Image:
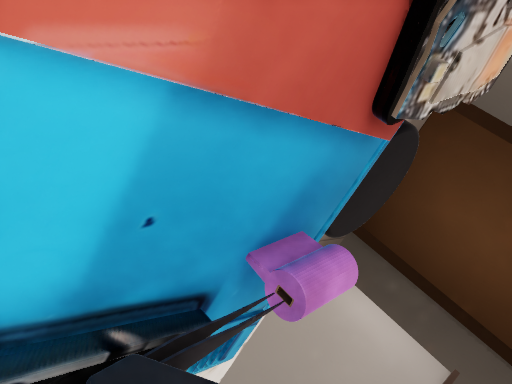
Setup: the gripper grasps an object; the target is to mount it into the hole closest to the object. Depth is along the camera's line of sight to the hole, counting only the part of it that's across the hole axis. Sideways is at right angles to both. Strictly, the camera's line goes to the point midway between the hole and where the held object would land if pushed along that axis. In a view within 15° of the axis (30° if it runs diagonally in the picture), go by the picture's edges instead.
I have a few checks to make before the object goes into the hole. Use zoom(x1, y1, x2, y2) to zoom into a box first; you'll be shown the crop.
zoom(220, 230, 320, 330)
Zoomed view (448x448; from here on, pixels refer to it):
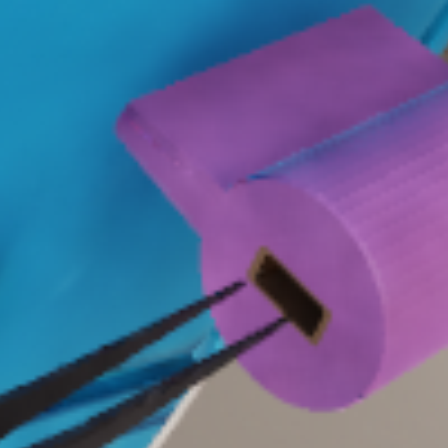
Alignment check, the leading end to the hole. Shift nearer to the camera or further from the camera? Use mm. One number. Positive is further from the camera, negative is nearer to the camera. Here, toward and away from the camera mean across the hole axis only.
1
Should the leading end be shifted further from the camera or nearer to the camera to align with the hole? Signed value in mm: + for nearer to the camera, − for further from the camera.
-1
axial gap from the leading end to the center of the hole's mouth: 3 mm
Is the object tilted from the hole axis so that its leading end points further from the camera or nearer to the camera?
further
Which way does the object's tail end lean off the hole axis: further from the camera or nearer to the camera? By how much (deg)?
nearer, 5 degrees
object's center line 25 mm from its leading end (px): (57,422)
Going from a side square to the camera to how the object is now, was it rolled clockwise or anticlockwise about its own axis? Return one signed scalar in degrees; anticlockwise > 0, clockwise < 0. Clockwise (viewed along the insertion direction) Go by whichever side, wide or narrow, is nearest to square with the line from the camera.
30
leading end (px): (264,301)
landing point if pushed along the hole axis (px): (289,287)
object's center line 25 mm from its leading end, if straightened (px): (34,425)
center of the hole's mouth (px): (288,295)
